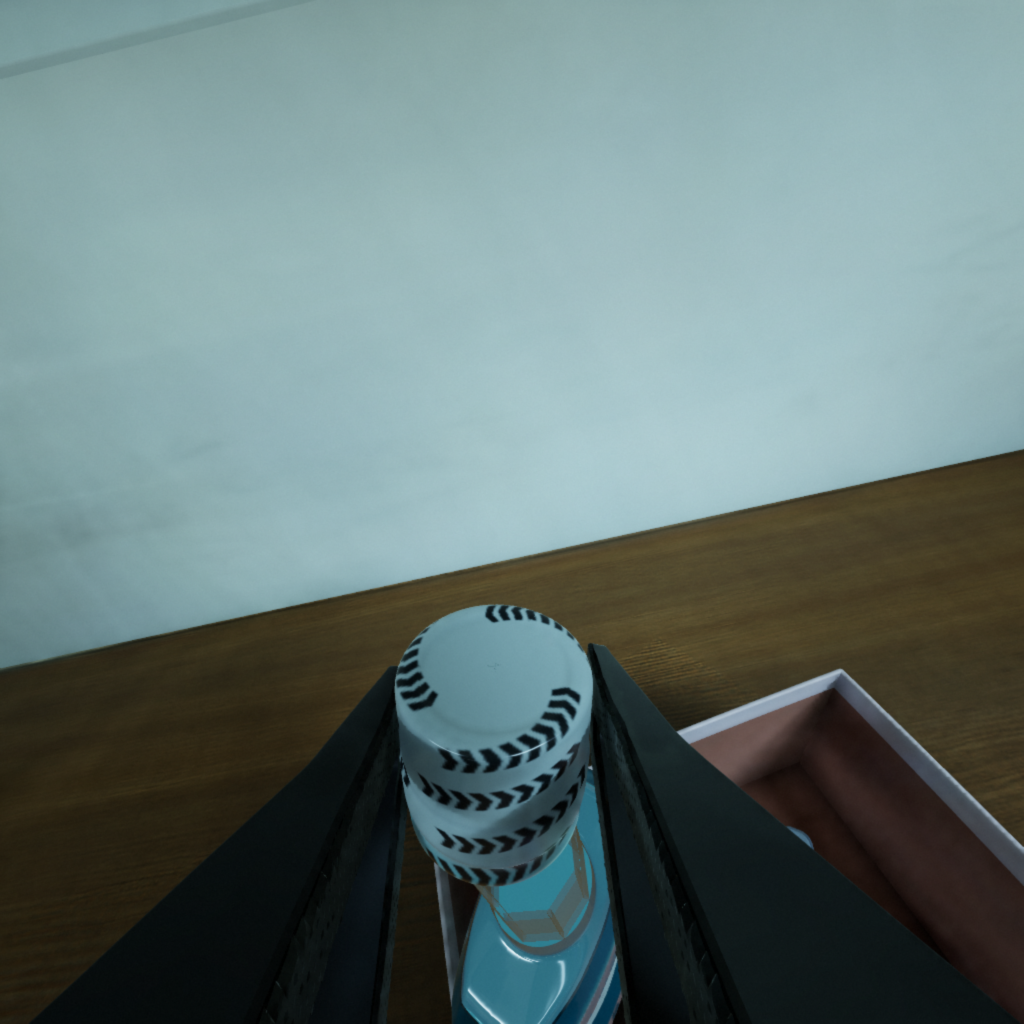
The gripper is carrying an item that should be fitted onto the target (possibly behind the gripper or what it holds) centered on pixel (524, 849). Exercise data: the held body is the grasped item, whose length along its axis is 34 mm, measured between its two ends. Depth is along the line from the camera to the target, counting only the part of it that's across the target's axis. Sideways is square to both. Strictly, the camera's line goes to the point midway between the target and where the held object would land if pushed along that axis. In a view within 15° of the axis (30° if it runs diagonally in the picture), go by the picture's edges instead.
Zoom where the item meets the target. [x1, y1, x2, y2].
[210, 550, 650, 990]
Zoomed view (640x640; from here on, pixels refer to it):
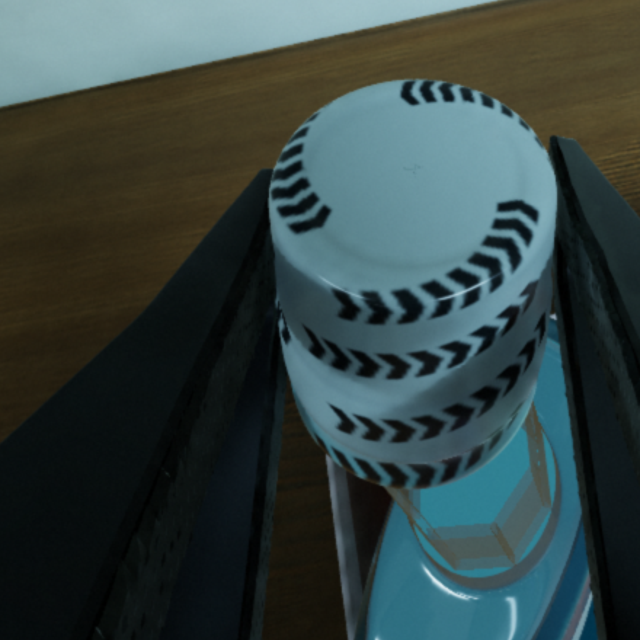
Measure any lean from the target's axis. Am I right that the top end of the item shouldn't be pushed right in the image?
Yes
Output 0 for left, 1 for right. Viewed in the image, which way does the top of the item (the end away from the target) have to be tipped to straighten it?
0
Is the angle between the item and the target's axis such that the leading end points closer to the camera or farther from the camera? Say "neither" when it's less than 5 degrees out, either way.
neither
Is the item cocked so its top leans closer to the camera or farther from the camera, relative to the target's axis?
farther
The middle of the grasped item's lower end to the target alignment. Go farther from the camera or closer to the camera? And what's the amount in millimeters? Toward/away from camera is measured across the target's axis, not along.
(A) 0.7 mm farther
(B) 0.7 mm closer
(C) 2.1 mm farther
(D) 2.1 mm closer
D
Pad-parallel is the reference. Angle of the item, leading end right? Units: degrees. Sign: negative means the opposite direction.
-0.5
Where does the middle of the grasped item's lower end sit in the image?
[415, 347]
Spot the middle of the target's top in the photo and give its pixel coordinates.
[457, 436]
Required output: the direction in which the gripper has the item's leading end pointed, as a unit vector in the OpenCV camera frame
[-0.01, 0.87, 0.49]
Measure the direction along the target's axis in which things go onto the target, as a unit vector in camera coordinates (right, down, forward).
[0.18, 0.76, 0.63]
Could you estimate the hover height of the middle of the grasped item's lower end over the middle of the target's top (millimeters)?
30.7
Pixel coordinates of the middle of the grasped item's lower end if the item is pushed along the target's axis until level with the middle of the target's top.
[453, 420]
